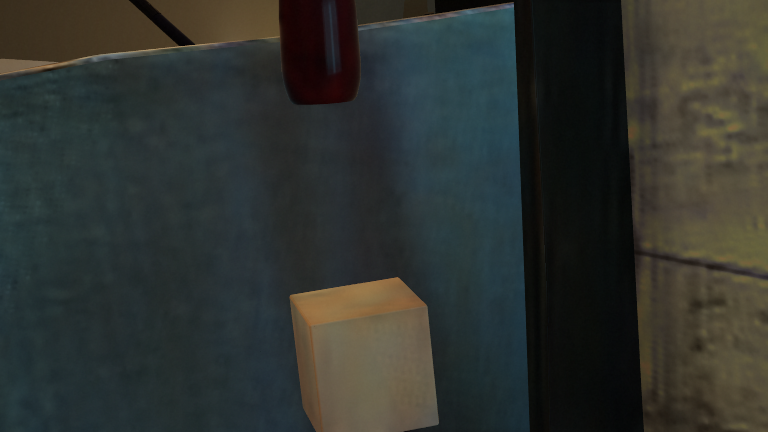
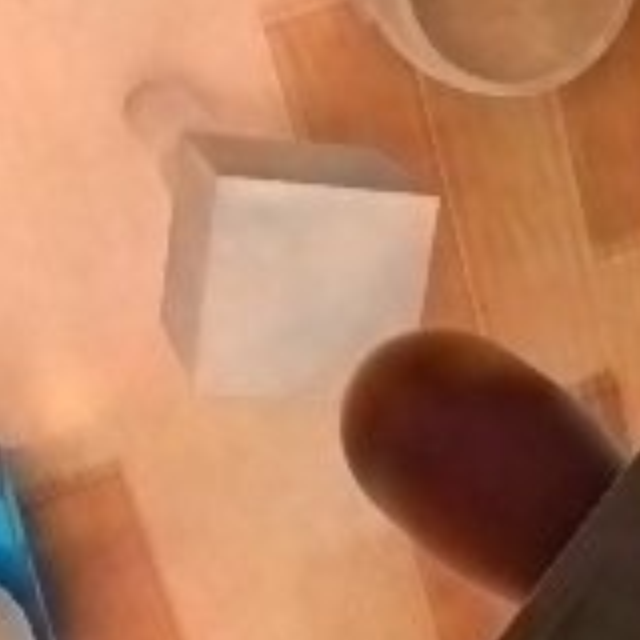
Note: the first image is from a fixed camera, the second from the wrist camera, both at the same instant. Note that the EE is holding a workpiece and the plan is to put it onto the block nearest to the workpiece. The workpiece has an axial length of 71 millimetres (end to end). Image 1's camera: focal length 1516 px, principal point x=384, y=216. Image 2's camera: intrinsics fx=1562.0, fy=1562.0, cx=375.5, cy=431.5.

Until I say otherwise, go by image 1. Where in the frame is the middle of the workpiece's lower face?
x=323, y=101
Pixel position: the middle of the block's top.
x=356, y=299
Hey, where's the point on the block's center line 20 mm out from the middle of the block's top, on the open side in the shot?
x=347, y=219
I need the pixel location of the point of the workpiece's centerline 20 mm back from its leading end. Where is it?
x=317, y=16
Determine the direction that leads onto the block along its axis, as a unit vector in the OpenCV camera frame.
[0.10, 0.97, 0.24]
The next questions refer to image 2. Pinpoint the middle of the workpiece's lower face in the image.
x=415, y=407
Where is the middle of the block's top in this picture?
x=317, y=295
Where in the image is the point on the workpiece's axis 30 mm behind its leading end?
x=548, y=515
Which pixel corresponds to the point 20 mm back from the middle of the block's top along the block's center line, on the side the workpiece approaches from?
x=357, y=345
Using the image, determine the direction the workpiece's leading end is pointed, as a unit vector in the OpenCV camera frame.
[-0.33, -0.30, 0.90]
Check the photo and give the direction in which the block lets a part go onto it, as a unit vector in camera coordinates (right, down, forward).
[-0.26, -0.36, 0.90]
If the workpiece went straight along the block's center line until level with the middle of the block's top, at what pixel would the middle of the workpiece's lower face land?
x=304, y=271
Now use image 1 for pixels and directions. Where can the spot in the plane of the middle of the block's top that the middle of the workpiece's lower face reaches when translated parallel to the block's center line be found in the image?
x=345, y=297
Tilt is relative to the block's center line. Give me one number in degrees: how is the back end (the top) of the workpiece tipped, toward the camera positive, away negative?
-4°
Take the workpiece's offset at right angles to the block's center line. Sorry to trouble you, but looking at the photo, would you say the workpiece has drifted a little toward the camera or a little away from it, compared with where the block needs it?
away
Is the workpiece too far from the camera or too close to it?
Too far from the camera, by 2 mm.
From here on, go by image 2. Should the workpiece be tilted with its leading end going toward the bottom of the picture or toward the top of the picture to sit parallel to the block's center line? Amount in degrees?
Up, 3 degrees
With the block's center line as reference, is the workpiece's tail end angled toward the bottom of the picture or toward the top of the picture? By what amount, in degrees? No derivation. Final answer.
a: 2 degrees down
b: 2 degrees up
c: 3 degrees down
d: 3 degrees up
d
